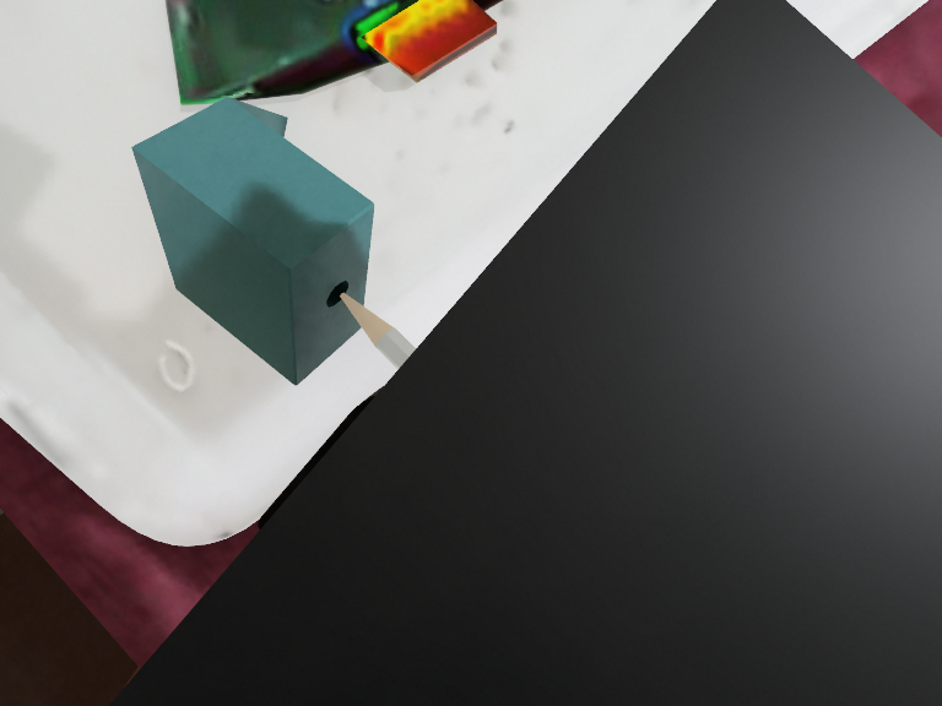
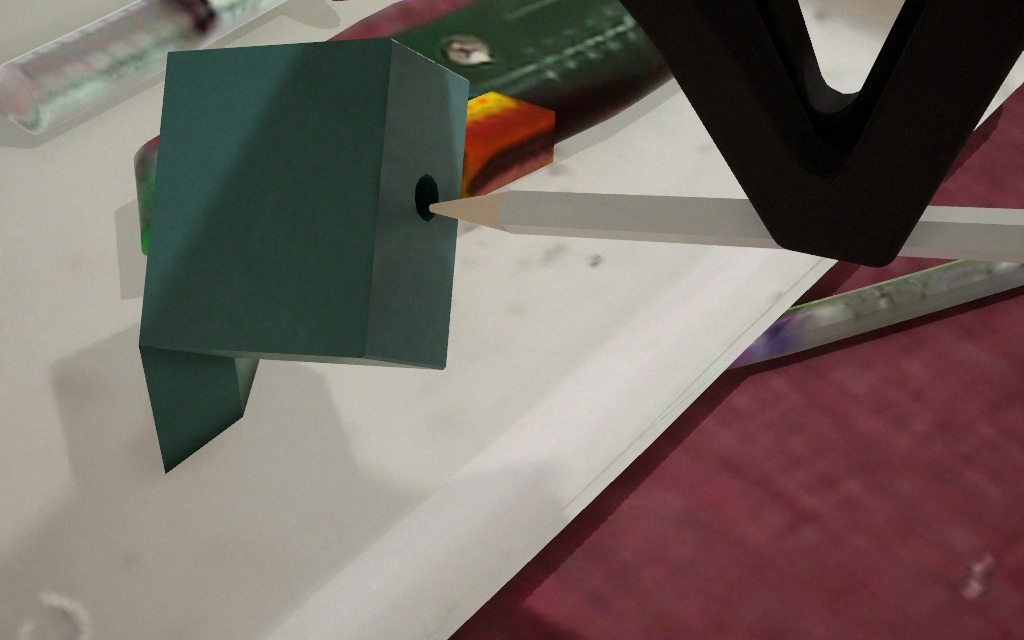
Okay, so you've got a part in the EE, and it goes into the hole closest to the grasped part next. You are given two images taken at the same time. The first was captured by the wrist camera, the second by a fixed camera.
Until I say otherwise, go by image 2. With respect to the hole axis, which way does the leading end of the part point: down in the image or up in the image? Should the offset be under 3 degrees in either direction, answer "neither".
neither
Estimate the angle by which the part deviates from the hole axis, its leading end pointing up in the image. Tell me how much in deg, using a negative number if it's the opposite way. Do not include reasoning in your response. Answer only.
2
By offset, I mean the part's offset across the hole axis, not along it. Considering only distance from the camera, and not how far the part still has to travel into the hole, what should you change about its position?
Move it closer to the camera
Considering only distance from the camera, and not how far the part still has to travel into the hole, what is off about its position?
It is too far from the camera
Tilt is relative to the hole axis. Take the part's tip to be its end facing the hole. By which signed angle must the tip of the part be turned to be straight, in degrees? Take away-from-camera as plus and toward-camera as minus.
-7°
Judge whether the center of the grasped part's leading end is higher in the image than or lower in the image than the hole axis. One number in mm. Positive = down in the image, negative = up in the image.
1.5
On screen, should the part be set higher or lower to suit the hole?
higher
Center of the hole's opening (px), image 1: (337, 294)
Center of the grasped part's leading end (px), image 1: (342, 294)
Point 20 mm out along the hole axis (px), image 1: (409, 348)
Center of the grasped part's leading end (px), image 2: (431, 208)
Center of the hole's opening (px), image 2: (427, 197)
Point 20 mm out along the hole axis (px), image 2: (549, 197)
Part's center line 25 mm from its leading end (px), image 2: (575, 215)
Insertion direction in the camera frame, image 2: [-0.89, -0.04, 0.46]
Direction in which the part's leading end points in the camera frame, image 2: [-0.83, -0.08, 0.55]
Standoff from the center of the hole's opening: 0.2 mm
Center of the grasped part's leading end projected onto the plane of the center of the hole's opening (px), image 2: (430, 208)
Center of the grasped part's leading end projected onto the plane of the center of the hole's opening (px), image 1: (341, 294)
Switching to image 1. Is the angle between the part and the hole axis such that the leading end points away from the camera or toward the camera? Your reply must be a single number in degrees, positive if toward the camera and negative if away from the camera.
0
